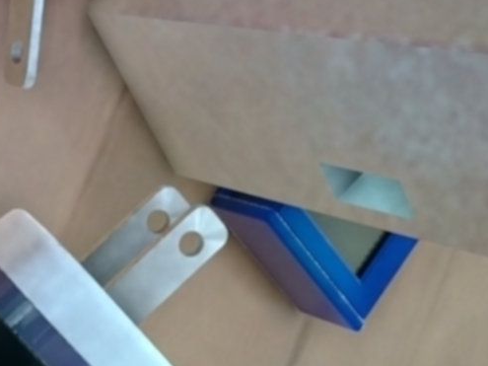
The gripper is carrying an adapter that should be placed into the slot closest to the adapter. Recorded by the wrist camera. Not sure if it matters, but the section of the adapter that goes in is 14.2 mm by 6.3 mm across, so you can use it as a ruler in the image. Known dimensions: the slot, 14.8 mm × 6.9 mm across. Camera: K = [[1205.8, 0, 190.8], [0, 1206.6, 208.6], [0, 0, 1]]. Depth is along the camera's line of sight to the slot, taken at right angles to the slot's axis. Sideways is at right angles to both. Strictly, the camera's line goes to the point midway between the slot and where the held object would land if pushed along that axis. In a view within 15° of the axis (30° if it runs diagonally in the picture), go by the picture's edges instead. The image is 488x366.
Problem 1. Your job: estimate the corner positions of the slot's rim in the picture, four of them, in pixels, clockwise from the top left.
[319, 162], [399, 180], [416, 220], [336, 200]
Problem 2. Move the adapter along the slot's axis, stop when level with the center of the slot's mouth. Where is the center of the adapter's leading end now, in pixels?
[293, 116]
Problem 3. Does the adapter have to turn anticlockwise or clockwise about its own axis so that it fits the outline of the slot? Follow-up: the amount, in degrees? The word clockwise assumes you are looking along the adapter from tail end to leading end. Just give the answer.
clockwise, 11°
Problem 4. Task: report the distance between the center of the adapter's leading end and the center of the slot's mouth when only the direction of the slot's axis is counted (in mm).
19.2 mm
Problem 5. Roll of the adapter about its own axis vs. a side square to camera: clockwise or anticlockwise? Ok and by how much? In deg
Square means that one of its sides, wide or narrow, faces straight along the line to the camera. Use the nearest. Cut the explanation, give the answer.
clockwise, 23°
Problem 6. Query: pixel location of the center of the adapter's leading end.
[198, 206]
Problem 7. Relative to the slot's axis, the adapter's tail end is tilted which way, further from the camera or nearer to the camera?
further
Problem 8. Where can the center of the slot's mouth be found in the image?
[366, 190]
